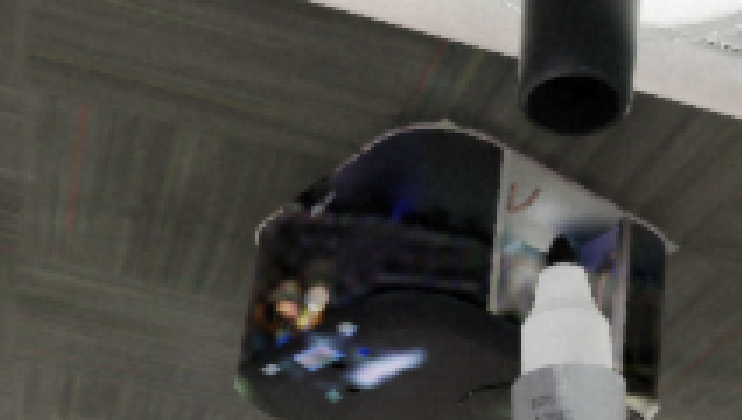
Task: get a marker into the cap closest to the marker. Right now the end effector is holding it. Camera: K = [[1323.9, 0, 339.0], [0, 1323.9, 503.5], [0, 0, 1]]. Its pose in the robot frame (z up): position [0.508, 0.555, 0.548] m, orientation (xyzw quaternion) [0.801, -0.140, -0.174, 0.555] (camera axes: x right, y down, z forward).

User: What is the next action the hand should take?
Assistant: Swing the marker's rear end 7 deg to the left, pivoting on its leading end. Shift the marker 10 mm toward the viewer. Then push it straight in.
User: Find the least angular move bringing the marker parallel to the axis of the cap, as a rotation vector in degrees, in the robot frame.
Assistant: [-2, -6, 0]
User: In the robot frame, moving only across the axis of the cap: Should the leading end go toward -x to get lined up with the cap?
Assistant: No
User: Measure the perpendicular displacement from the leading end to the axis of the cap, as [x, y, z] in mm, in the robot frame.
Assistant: [3.4, 9.1, 0.0]
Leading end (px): (560, 236)
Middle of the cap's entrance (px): (573, 105)
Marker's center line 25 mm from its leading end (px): (568, 392)
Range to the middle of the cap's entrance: 20.1 cm
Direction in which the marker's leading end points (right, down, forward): [0.01, -0.94, 0.34]
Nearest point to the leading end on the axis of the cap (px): (565, 200)
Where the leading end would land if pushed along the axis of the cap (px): (567, 145)
